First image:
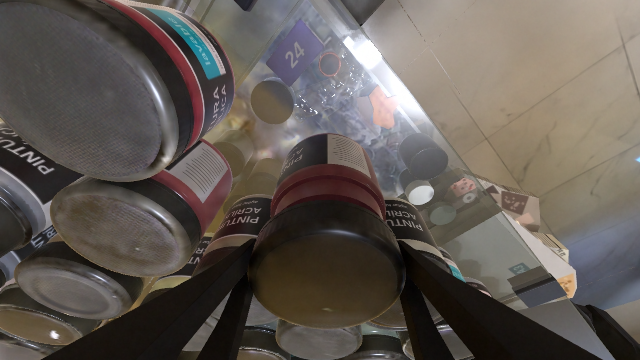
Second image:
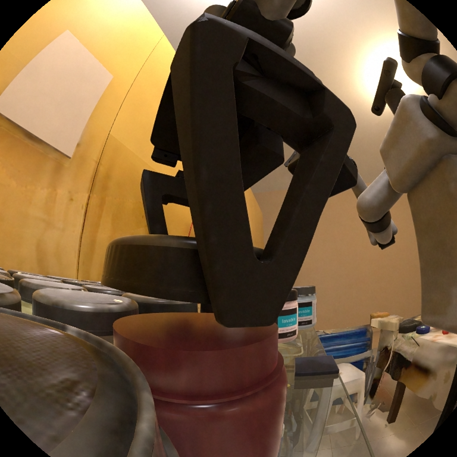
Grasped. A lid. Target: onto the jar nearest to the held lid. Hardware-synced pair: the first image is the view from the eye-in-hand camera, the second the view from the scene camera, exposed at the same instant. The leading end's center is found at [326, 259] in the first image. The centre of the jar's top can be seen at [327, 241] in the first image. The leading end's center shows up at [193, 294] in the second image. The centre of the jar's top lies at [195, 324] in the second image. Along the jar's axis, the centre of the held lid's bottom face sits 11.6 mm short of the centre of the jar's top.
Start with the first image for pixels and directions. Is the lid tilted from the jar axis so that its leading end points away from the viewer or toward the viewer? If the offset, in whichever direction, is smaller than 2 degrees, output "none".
Away

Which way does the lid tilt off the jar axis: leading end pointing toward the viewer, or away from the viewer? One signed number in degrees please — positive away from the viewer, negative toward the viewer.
4

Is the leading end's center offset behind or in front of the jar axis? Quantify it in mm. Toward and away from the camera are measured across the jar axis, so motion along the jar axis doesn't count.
0 mm

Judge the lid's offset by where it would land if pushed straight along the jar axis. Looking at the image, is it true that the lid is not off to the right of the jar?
Yes
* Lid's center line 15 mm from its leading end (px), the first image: [326, 287]
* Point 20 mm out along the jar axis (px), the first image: [328, 274]
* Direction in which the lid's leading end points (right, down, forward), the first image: [0.02, -0.47, 0.88]
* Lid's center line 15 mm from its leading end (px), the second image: [197, 256]
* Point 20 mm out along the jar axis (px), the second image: [195, 273]
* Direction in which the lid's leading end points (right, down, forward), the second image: [-0.07, 0.95, -0.29]
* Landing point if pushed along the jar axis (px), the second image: [193, 324]
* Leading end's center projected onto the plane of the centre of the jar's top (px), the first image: [326, 241]

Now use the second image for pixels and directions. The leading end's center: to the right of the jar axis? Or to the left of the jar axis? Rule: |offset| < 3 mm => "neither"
neither

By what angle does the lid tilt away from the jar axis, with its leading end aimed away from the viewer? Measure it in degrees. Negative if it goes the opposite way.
-1

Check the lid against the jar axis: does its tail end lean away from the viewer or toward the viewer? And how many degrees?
Away, 1 degree
